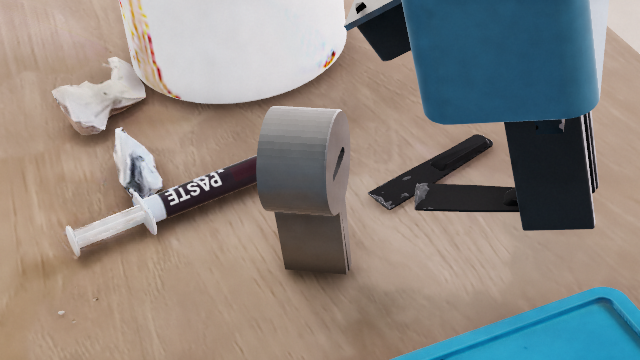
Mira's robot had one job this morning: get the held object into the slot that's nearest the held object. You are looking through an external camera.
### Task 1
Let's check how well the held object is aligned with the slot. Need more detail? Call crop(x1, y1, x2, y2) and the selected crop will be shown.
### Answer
crop(320, 0, 620, 300)
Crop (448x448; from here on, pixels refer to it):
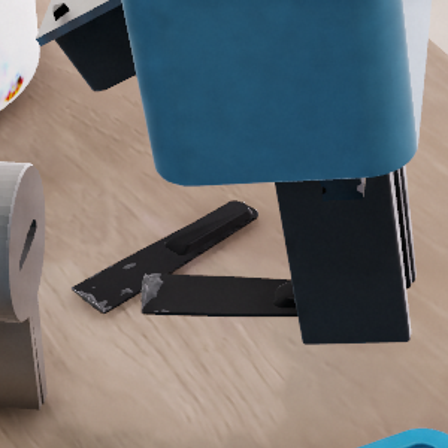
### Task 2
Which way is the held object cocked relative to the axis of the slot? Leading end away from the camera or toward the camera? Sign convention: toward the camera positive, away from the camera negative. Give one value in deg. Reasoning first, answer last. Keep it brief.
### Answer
If it were straight, the held object would be seen about 80° from end-on
It's seen about 79° from end-on
Its tail end leans 80 - 79 = 1° toward the camera, so its leading end points away from the camera
Final answer: -1
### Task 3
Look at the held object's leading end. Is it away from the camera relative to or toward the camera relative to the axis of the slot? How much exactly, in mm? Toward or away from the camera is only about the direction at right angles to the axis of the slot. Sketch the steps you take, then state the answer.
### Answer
Leading end at (139, 292), slot at (27, 243)
Gap along the axis ≈ 26.7 mm
Pushed straight in, it lands at (28, 285)
Its miss has a component of 3.1 px away from the camera
Scale that way ≈ 0.95 px/mm
Offset = 3.1 / 0.95 = 3.3 mm
Final answer: away, 3.3 mm
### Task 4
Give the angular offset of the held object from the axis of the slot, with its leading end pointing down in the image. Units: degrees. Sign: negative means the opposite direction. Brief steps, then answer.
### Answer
Leading end at (139, 292)
30 mm back along its center line: (268, 295)
If it were straight, that would be at (268, 301)
The difference has a component of 5.9 px up in the image
At about 4.36 px/mm, that's 5.9 / 4.36 = 1.4 mm
Its tail end leans asin(1.4 / 30) = 3° that way, so its leading end points down in the image
Final answer: 3
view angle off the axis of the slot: 77 degrees
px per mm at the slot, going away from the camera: 1.0
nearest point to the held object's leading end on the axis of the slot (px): (140, 250)
